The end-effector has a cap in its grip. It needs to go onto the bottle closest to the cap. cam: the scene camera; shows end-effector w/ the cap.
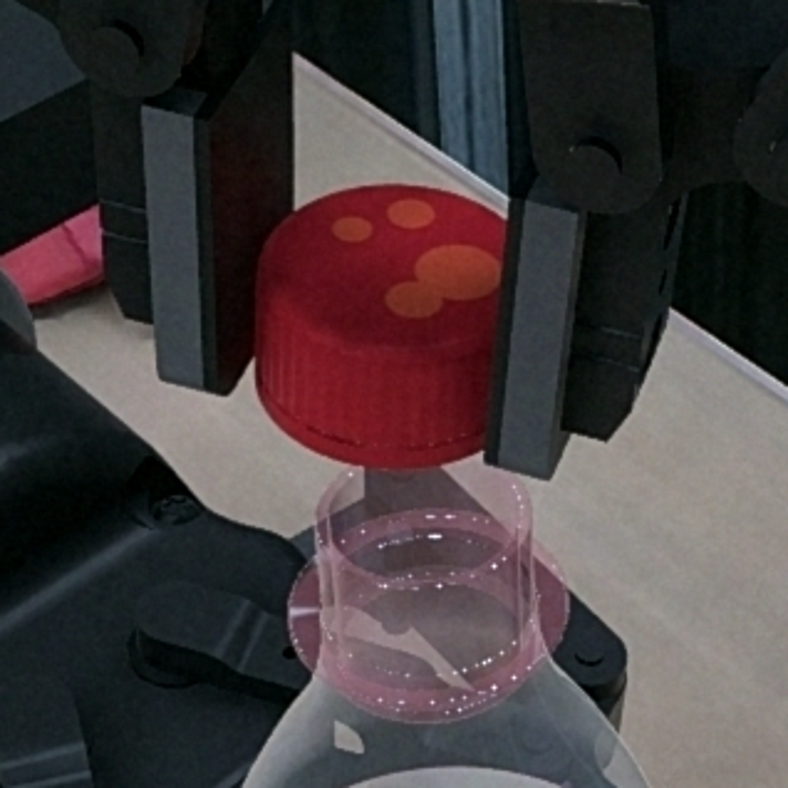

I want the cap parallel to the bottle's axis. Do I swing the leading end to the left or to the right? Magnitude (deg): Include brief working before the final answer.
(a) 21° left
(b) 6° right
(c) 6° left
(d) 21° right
Leading end at (394, 377)
10 mm back along its center line: (397, 304)
If it were straight, that would be at (387, 303)
The difference has a component of 9.3 px to the right
At about 9.7 px/mm, that's 9.3 / 9.7 = 1.0 mm
Its upper end leans asin(1.0 / 10) = 6° that way, so its leading end points to the left
Answer: b

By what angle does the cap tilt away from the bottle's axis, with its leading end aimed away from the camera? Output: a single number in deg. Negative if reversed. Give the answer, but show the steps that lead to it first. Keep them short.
If it were straight, the cap would be seen about 50° from end-on
It's seen about 49° from end-on
Its upper end leans 50 - 49 = 1° nearer to the camera, so its leading end points further from the camera
Answer: 1

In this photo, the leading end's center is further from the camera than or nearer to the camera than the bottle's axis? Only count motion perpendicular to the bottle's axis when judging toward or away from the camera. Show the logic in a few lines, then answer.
Leading end at (394, 377), bottle at (423, 512)
Gap along the axis ≈ 24.1 mm
Pushed straight on, it lands at (409, 541)
Its miss has a component of 27.6 px nearer to the camera
Scale that way ≈ 6.01 px/mm
Offset = 27.6 / 6.01 = 4.6 mm
Answer: Nearer

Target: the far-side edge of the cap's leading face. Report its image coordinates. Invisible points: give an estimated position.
(387, 289)

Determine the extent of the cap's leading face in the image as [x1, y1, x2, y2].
[254, 290, 531, 471]

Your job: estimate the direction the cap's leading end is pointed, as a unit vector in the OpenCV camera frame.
[-0.11, 0.73, 0.67]

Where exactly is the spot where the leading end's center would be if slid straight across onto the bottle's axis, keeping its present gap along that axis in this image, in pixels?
(408, 348)
